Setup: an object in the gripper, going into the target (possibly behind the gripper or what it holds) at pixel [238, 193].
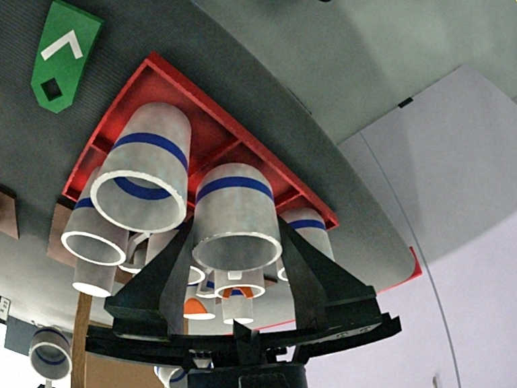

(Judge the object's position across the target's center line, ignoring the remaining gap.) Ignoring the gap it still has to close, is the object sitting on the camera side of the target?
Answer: Yes
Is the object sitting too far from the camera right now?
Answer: No
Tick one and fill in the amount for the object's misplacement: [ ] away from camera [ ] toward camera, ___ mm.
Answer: Toward camera, 14.2 mm
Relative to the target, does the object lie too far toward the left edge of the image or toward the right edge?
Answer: It lies too far toward the left edge.
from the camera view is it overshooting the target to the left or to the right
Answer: to the left
